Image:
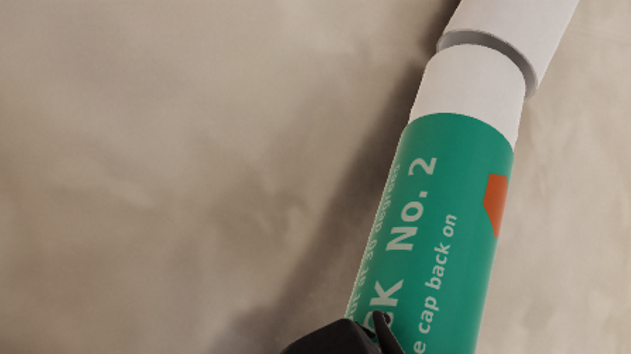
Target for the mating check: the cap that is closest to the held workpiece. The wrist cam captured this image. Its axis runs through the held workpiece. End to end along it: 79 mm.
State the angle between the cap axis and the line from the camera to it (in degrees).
56°
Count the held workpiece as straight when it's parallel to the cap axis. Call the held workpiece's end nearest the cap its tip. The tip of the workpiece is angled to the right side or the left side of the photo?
It is angled to the left side.
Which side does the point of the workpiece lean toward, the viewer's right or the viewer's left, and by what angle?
The viewer's left, 10°
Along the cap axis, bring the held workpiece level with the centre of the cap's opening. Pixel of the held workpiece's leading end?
(483, 66)
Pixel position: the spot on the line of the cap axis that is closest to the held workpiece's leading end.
(477, 84)
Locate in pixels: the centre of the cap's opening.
(485, 68)
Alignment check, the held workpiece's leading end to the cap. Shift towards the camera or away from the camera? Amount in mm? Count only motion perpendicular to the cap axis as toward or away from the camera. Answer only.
away, 0.2 mm
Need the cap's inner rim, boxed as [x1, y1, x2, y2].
[438, 30, 535, 102]
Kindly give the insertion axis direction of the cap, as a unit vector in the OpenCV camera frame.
[0.44, -0.84, 0.31]
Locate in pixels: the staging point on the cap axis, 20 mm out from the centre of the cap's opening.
(438, 159)
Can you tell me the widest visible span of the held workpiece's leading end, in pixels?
102 px
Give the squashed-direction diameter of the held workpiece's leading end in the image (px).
72 px
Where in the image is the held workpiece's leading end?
(474, 82)
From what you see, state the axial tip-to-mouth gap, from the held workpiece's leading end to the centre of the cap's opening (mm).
3.7 mm
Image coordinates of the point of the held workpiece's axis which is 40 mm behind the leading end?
(423, 279)
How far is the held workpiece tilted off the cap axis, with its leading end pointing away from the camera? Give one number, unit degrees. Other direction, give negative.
12
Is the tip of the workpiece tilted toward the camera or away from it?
away
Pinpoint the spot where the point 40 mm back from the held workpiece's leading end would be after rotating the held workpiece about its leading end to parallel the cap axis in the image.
(371, 278)
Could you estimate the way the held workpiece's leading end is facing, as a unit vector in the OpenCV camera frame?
[0.24, -0.84, 0.49]
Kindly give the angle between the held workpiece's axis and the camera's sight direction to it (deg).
46°
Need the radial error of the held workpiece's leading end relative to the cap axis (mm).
0.6 mm
